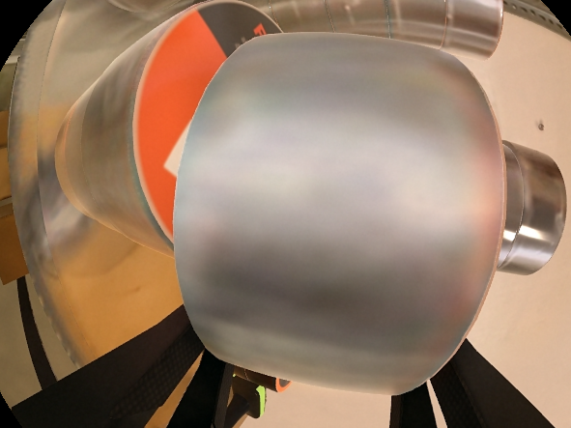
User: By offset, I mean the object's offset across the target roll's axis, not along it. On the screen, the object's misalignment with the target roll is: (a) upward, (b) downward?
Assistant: (b) downward
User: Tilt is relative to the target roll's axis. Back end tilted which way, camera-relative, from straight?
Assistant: Away from the camera.
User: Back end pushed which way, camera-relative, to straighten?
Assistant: Toward the camera.
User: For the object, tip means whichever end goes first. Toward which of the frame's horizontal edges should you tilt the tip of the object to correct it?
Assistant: Toward the bottom edge
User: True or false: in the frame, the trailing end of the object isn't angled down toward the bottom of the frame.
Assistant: False
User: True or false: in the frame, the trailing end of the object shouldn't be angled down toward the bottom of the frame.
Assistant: True
